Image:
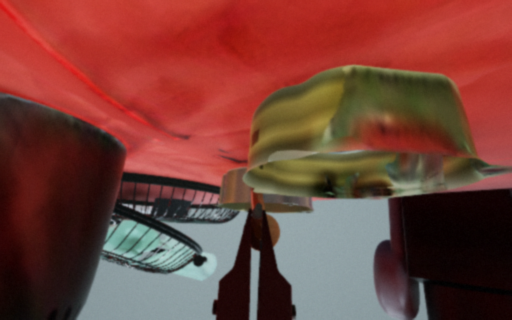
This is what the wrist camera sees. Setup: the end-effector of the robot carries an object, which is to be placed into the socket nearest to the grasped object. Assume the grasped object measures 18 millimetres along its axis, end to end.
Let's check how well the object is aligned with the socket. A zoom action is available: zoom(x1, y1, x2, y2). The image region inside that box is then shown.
zoom(210, 170, 310, 270)
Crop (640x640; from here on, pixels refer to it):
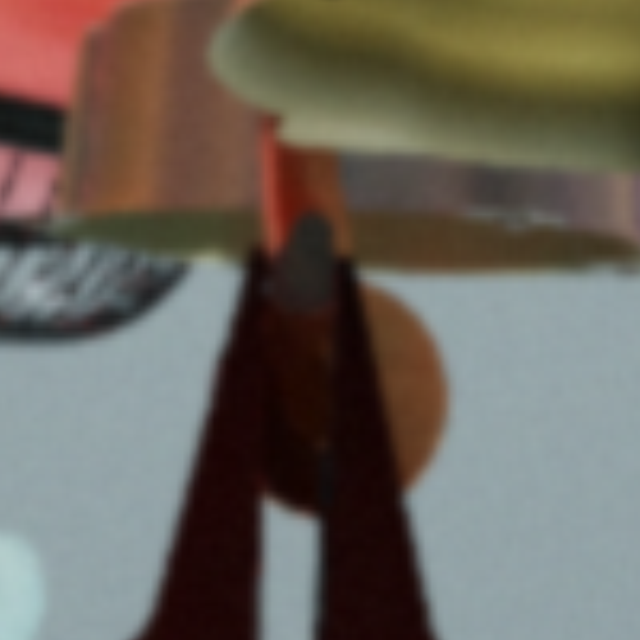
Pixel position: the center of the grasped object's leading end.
x=303, y=281
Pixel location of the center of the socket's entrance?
x=332, y=395
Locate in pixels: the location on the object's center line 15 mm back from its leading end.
x=310, y=242
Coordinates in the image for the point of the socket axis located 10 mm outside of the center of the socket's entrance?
x=344, y=396
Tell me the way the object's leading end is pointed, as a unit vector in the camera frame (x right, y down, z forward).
[-0.03, 0.40, 0.92]
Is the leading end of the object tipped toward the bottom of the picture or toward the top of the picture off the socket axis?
down
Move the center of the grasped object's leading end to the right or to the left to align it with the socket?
right
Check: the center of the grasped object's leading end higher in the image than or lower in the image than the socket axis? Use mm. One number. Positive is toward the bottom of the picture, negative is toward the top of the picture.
-9.2
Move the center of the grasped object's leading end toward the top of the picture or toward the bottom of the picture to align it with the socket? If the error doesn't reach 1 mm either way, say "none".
down
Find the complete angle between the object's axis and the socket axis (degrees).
7°
